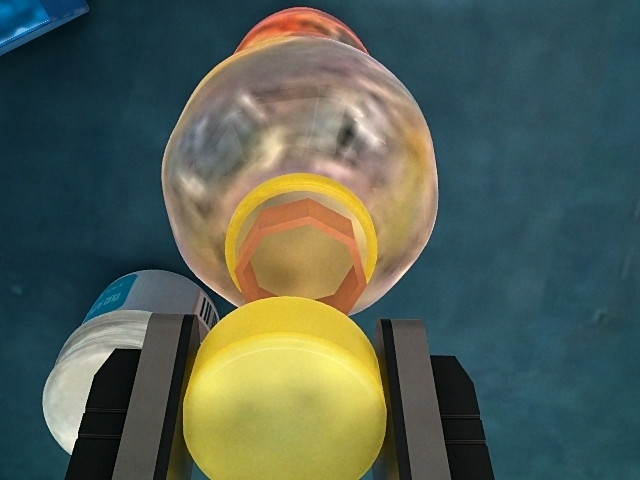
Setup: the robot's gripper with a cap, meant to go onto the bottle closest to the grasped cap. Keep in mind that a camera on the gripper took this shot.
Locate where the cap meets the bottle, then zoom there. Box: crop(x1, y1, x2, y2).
crop(150, 90, 540, 480)
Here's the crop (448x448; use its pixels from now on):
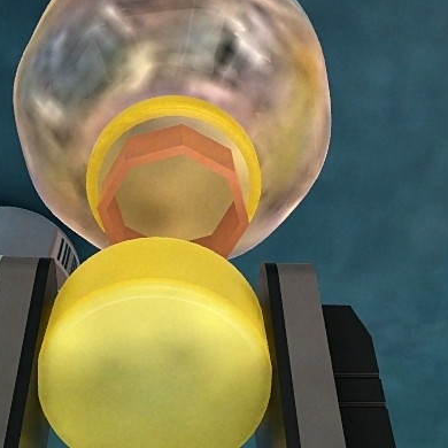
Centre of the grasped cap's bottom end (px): (157, 328)
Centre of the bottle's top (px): (173, 216)
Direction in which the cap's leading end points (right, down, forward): [-0.01, -0.37, 0.93]
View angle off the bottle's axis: 26°
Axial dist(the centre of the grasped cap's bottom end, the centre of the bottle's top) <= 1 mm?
No
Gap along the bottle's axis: 19.6 mm
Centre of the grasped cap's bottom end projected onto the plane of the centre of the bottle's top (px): (159, 259)
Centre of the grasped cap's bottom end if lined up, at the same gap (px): (173, 279)
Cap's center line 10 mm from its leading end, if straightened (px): (156, 372)
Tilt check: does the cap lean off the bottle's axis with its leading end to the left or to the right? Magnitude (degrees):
1° right
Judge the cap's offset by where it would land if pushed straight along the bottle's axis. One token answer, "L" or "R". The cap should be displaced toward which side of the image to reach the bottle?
R
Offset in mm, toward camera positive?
-7.8 mm
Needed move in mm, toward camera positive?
7.8 mm
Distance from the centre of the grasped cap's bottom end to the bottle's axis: 8.1 mm
